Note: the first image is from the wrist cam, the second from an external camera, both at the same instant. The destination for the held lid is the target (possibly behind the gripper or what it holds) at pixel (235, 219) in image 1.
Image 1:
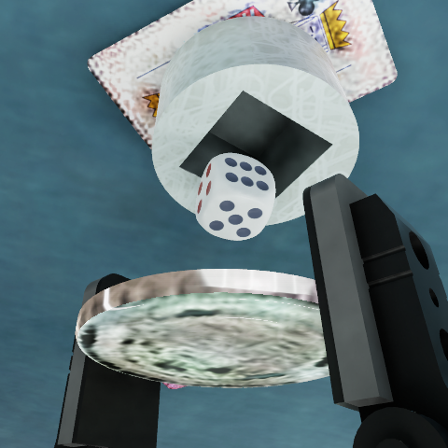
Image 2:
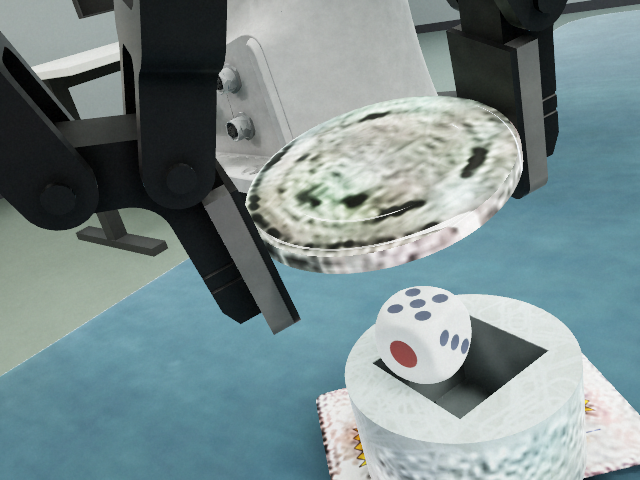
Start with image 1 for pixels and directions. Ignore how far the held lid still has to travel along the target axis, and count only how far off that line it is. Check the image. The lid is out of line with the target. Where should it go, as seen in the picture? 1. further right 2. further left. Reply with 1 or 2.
1
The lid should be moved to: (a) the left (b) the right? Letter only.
b
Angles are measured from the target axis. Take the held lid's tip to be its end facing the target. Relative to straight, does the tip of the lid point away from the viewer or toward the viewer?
toward
